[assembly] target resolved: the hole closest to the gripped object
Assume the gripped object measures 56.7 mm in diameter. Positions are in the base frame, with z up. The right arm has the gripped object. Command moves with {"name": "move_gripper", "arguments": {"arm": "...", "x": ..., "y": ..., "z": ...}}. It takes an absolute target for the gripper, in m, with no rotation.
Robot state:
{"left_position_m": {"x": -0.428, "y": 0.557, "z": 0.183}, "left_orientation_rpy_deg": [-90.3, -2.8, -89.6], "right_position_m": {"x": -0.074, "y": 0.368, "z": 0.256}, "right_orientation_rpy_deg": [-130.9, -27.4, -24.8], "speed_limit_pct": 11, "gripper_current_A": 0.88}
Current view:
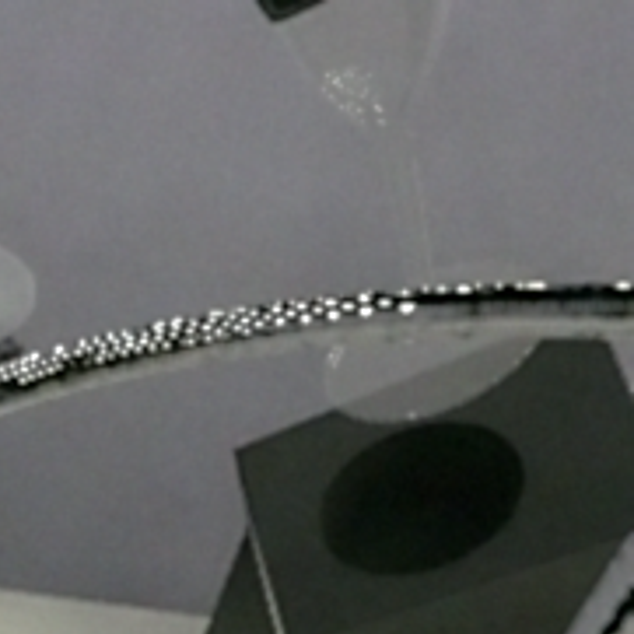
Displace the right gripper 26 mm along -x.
{"name": "move_gripper", "arguments": {"arm": "right", "x": -0.100, "y": 0.368, "z": 0.256}}
